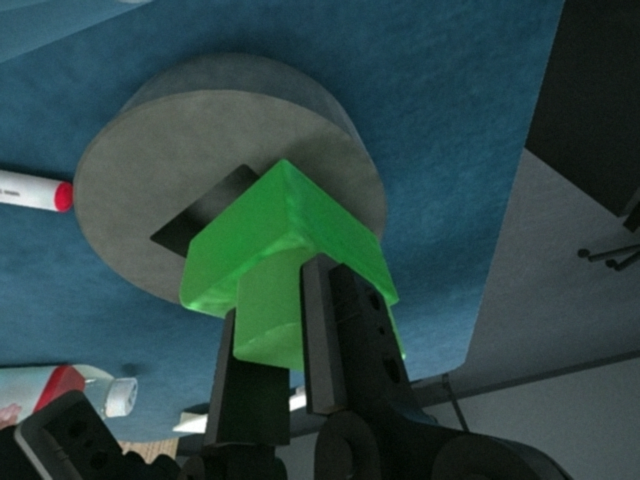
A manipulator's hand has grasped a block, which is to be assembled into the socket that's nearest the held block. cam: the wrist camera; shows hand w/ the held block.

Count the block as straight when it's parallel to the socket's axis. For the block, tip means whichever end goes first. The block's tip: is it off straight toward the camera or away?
Toward, by 3.2°.
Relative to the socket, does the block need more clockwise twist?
Yes.
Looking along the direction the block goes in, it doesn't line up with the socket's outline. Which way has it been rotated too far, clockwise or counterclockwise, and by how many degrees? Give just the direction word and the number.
counterclockwise 5.9
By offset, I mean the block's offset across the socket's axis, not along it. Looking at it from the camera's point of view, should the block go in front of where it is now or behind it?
behind
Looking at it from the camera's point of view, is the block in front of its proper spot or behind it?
front
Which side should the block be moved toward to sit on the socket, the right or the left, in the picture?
left
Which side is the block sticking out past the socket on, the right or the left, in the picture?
right
